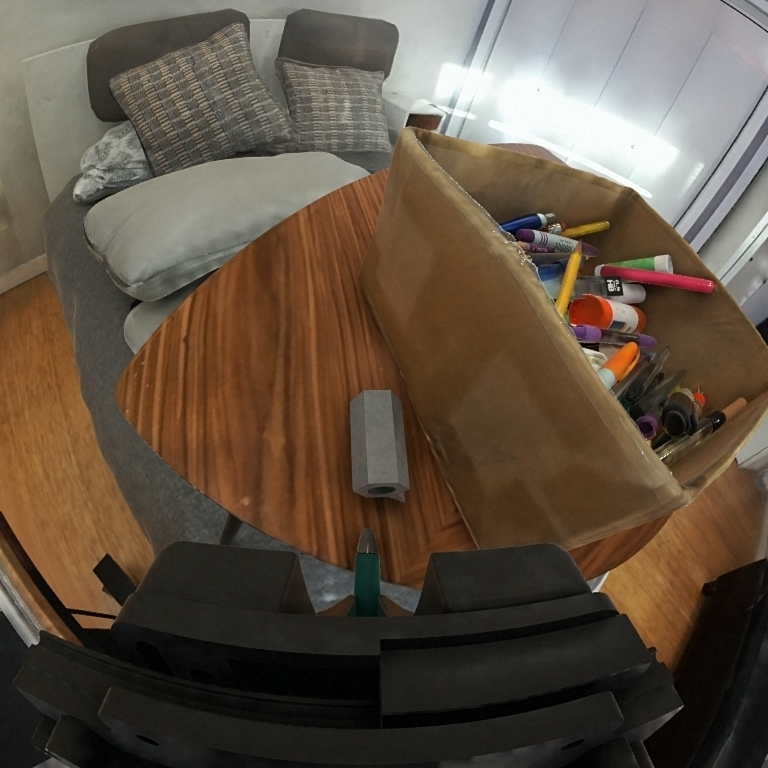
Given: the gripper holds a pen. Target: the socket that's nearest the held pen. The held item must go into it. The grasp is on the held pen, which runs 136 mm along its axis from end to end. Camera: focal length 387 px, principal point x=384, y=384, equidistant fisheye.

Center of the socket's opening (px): x=381, y=490
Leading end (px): x=367, y=528
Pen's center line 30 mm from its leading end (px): x=367, y=599
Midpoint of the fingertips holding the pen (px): x=365, y=602
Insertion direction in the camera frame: [-0.07, -0.84, 0.53]
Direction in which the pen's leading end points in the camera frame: [0.00, -0.91, 0.41]
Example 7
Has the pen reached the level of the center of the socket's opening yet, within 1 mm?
No
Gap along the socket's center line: 1.5 cm
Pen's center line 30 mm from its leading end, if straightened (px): x=372, y=600
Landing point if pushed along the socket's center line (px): x=366, y=493
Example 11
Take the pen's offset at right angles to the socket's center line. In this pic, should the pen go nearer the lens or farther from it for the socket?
Nearer
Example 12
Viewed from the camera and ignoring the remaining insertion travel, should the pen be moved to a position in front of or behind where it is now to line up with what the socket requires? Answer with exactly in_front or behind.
in_front
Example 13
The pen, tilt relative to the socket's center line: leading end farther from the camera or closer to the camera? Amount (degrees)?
Closer, 8 degrees
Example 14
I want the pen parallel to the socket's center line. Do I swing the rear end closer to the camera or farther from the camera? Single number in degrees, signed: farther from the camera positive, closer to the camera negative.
-8
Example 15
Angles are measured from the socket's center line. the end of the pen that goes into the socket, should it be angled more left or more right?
left
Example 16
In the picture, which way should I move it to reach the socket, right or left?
right
